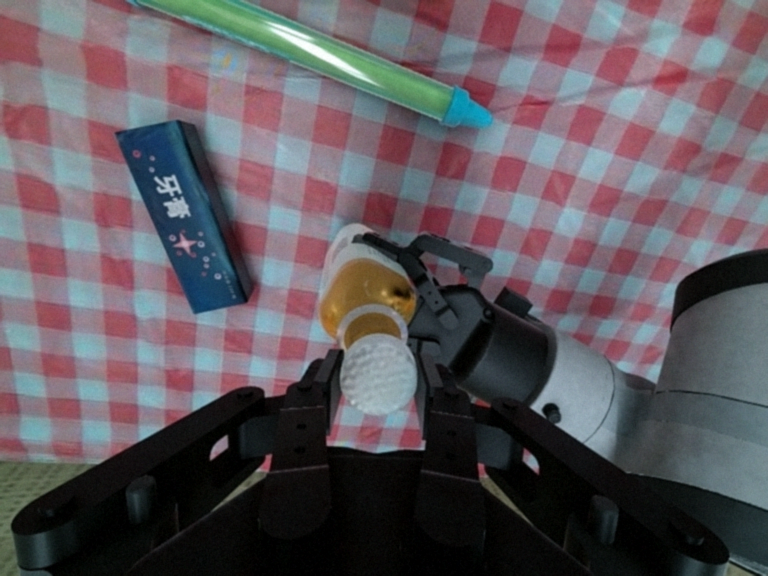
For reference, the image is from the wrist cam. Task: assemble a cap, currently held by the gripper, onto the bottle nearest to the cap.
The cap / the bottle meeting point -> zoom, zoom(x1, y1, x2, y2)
zoom(320, 290, 450, 420)
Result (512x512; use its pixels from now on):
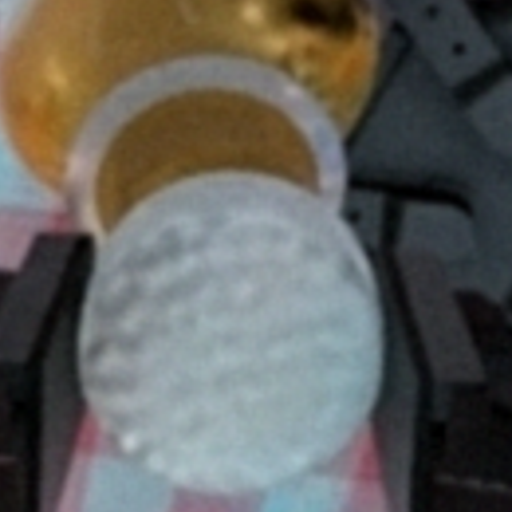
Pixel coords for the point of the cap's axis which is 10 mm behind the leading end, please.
[231, 344]
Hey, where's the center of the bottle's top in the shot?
[214, 228]
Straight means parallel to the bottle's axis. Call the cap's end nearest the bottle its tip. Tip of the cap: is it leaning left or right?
Right.
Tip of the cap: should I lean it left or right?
Left.
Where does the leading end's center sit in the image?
[232, 309]
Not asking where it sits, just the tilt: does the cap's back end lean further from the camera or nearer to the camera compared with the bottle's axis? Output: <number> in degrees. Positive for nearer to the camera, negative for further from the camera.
+14
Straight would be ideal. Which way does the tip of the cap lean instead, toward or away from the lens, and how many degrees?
Away from the lens, 14°
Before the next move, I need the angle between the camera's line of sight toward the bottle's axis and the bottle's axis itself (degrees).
34°
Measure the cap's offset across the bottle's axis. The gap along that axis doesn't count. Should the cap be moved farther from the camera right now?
Yes
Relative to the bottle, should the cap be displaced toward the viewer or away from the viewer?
Away from the viewer
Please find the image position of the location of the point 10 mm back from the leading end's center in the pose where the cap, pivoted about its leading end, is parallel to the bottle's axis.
[241, 362]
